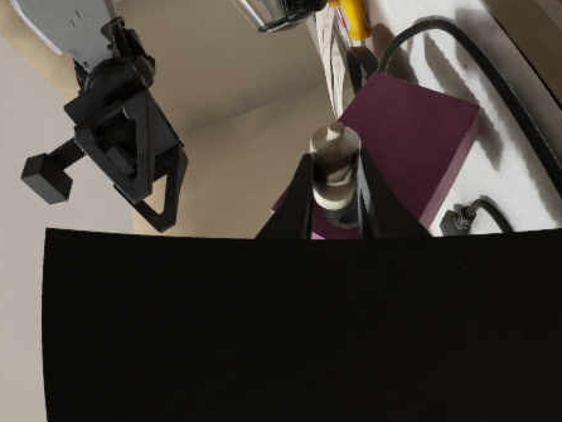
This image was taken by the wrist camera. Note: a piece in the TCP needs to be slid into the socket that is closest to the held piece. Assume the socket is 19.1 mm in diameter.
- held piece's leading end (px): [332, 195]
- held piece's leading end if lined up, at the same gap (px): [345, 193]

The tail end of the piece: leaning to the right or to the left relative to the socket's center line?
right

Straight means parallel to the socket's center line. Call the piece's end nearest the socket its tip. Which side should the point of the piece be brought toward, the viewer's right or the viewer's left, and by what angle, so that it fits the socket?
The viewer's right, 15.2°

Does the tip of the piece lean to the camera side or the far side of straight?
It leans to the camera side, by 4.3°.

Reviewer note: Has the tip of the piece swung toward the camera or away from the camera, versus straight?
The tip has swung 4.3° toward the camera.
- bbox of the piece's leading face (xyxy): [314, 181, 351, 210]
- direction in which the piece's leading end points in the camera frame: [-0.06, 0.70, 0.71]
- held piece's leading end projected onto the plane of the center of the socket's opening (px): [337, 205]
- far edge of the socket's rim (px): [342, 186]
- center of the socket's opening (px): [348, 203]
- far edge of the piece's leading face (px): [327, 181]
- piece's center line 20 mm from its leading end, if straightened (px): [322, 169]
